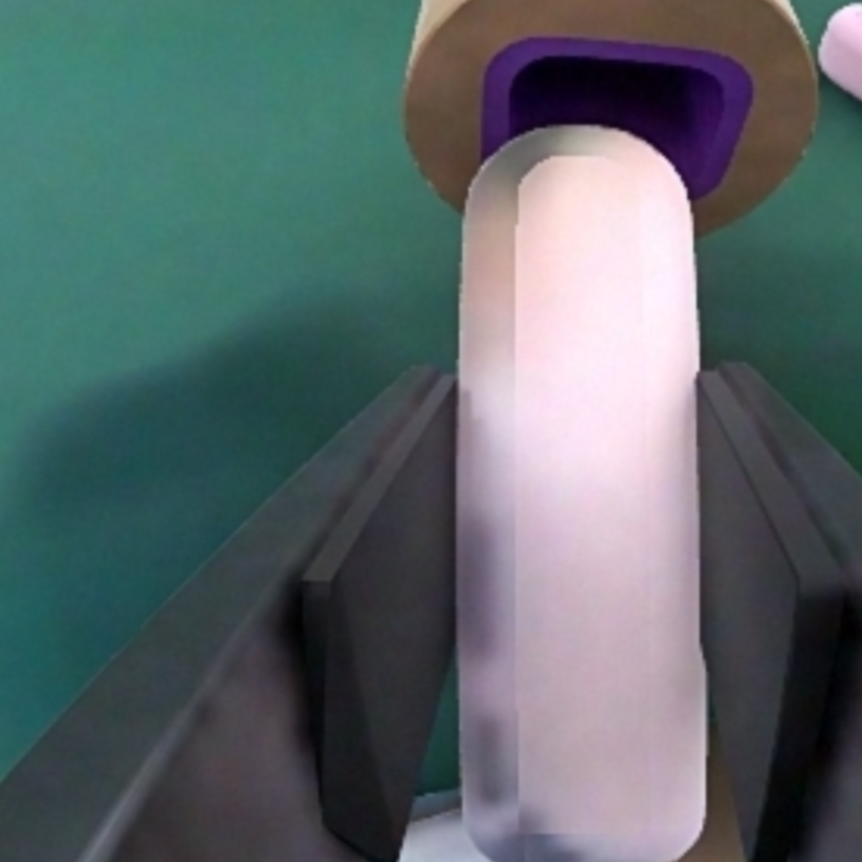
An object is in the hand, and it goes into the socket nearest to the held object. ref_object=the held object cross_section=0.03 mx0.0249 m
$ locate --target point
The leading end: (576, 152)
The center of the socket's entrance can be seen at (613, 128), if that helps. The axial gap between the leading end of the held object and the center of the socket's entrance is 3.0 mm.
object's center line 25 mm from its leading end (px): (577, 314)
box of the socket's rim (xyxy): [506, 56, 725, 191]
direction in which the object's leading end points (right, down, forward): [-0.01, -0.99, 0.15]
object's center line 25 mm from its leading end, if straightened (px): (582, 289)
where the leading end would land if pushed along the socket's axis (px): (575, 139)

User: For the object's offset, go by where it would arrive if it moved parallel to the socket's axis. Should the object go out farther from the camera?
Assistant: No

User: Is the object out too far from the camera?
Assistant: Yes

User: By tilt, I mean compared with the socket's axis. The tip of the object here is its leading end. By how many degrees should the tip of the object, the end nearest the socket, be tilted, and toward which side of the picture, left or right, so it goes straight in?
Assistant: 2° to the left

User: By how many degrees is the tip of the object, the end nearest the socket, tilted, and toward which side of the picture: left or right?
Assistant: 2° to the right

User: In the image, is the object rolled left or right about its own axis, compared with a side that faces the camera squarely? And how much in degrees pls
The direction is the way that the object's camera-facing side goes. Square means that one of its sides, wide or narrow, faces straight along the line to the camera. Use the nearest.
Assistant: right, 1°

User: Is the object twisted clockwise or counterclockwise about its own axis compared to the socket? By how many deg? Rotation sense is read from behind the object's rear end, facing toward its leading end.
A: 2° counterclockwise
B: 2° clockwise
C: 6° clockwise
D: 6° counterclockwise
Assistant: D

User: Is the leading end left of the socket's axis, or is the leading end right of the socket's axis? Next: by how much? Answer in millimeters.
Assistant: left, 6 mm

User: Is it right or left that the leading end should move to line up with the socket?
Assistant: right

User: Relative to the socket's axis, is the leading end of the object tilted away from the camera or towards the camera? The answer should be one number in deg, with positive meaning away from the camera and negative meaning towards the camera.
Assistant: -16

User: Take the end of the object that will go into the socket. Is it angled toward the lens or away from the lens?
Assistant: Toward the lens

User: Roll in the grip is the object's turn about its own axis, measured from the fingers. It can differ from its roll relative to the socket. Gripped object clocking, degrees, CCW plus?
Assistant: -2°

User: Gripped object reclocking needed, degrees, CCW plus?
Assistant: +2°
